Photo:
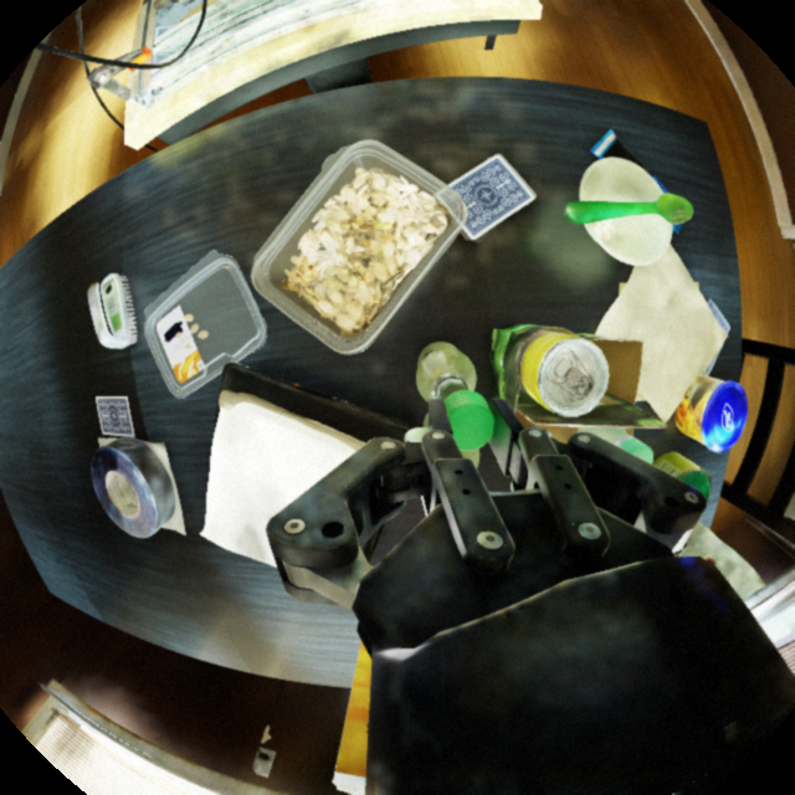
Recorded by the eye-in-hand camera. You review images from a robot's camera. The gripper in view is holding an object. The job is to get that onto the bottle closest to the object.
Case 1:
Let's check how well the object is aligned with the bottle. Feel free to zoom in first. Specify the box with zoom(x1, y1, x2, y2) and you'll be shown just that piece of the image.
zoom(390, 350, 520, 480)
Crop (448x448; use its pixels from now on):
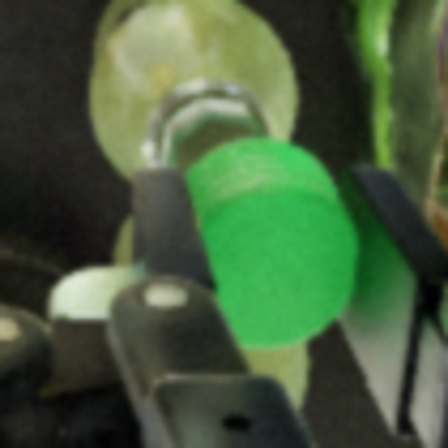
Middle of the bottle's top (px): (220, 167)
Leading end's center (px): (250, 215)
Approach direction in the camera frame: [0.07, -0.22, 0.97]
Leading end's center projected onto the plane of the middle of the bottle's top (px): (229, 163)
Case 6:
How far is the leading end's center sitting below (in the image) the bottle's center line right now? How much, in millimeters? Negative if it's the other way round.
-0.7
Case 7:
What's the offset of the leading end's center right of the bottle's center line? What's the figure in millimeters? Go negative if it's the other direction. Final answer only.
1.5
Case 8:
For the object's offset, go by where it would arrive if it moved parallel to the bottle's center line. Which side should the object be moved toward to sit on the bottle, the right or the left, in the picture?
left
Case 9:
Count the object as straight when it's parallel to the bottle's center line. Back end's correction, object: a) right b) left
b
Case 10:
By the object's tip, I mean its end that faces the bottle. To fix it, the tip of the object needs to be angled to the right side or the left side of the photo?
It needs to be angled to the right side.
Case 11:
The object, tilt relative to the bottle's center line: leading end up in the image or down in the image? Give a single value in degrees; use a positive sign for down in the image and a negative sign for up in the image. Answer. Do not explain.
-10
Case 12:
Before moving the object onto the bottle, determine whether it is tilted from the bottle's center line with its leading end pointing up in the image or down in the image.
Up
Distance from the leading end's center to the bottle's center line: 1.7 mm
